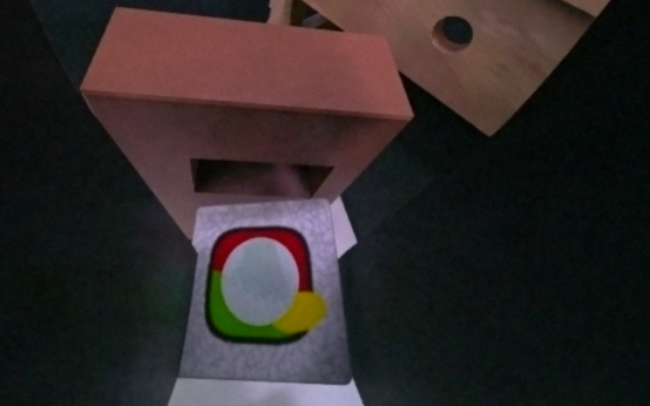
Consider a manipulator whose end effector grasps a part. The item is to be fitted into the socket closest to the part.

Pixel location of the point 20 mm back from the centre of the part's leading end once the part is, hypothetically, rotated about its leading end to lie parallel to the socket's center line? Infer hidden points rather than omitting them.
[268, 291]
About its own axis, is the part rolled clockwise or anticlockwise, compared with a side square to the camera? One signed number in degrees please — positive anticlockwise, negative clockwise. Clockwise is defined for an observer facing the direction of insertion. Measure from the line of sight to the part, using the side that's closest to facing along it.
10
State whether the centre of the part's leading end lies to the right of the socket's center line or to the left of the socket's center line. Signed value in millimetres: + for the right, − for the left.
2
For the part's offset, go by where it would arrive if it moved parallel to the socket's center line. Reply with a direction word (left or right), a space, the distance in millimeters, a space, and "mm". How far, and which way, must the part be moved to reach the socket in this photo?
left 2 mm
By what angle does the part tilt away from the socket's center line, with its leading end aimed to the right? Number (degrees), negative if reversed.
1
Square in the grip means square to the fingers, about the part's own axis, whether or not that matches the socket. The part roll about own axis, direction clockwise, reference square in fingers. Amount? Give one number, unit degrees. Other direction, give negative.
-13
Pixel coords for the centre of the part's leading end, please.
[267, 214]
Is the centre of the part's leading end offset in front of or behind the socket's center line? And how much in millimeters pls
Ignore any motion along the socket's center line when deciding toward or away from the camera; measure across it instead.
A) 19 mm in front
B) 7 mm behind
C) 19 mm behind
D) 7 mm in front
B
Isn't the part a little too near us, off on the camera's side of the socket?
No
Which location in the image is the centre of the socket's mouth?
[258, 180]
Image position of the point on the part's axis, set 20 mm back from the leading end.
[267, 291]
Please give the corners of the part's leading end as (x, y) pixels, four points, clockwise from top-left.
[196, 206], [329, 196], [330, 222], [220, 228]
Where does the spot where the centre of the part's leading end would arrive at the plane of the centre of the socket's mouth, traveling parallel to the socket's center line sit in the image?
[266, 189]
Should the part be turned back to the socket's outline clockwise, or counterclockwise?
clockwise
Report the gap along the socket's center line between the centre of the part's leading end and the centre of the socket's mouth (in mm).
8
